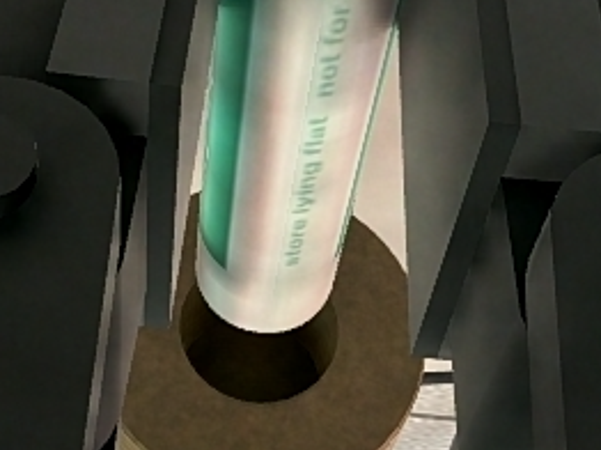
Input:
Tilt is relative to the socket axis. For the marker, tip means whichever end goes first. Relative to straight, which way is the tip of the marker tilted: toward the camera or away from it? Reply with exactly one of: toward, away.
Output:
toward
